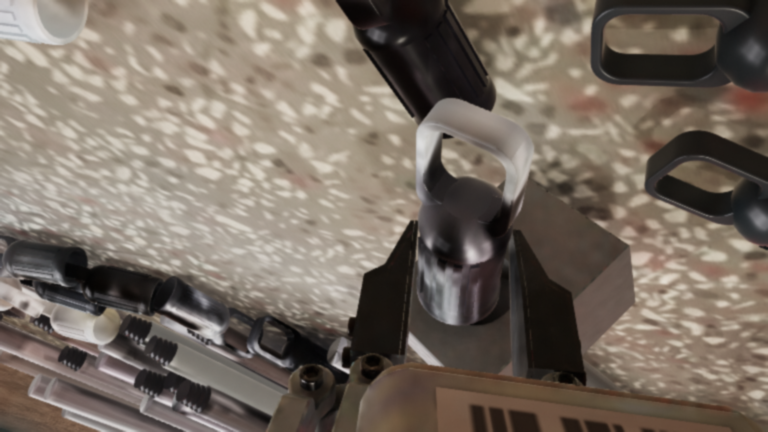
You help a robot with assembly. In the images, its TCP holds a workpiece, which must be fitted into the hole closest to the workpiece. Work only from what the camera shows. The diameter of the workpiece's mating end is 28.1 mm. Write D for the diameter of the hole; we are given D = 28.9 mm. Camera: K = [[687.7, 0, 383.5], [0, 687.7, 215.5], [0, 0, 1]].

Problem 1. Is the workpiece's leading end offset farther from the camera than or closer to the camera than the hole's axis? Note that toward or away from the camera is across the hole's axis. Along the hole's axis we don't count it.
closer

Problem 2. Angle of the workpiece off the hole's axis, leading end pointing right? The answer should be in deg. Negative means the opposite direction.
-17

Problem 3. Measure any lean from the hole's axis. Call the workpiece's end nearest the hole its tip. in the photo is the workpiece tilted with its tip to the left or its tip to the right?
left

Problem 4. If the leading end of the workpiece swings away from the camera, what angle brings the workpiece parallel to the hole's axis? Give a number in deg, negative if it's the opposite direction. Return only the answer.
-6

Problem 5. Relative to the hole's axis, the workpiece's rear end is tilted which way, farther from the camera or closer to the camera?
closer
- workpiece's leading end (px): (457, 289)
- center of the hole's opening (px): (478, 287)
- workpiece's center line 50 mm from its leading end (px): (468, 200)
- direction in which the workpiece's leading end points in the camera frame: [0.03, 0.58, 0.82]
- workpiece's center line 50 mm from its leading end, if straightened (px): (413, 205)
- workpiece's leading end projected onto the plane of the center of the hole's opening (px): (467, 307)
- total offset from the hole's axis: 8.3 mm
